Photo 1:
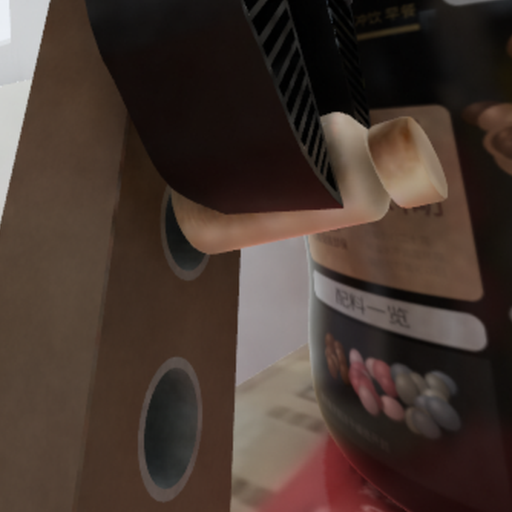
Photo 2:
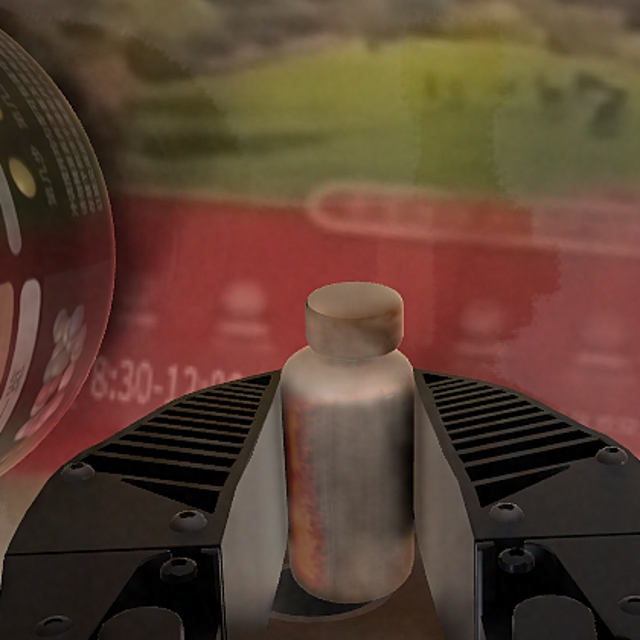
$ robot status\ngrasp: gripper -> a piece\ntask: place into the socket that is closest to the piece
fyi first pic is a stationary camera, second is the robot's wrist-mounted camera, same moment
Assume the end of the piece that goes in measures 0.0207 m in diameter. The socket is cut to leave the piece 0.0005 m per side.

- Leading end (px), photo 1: [195, 208]
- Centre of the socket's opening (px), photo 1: [189, 222]
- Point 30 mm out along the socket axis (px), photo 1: [318, 230]
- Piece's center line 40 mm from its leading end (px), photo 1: [376, 160]
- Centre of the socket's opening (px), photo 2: [318, 588]
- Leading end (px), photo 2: [351, 568]
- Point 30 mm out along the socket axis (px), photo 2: [314, 418]
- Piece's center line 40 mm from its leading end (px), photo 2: [347, 351]
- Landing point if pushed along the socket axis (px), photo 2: [352, 600]
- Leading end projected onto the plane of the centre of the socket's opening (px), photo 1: [173, 207]
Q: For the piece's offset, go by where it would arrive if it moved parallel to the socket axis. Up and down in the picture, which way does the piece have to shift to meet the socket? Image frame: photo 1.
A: Down
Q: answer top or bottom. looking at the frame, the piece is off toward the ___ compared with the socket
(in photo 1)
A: top
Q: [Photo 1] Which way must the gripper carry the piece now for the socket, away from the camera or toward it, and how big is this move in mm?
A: Away from the camera, 7.0 mm.
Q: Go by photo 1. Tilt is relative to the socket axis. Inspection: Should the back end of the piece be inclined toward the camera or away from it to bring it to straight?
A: The back end should be inclined 4° away from the camera.
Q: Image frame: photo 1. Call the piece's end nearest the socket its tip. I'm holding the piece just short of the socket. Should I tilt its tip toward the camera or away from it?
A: Toward the camera.
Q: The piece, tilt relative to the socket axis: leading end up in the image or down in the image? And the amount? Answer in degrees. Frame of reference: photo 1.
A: Down, 14°
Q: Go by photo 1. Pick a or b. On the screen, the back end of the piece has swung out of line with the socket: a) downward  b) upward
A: b
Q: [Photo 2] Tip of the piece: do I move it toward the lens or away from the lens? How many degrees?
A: Toward the lens, 14°
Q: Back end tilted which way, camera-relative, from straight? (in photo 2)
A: Toward the camera.
